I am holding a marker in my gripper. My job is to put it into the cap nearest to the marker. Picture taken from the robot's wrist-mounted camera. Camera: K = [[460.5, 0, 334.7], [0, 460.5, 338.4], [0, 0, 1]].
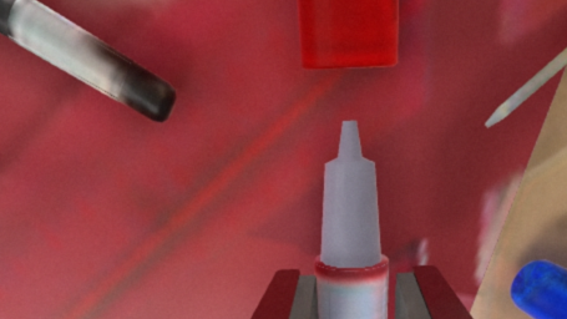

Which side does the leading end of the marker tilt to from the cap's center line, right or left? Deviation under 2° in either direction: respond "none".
none

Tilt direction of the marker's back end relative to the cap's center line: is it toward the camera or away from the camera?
toward
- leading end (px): (349, 120)
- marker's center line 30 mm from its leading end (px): (349, 286)
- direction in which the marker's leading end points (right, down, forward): [-0.01, -0.90, -0.43]
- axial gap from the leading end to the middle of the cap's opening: 0.008 m
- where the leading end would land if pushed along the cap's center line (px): (348, 68)
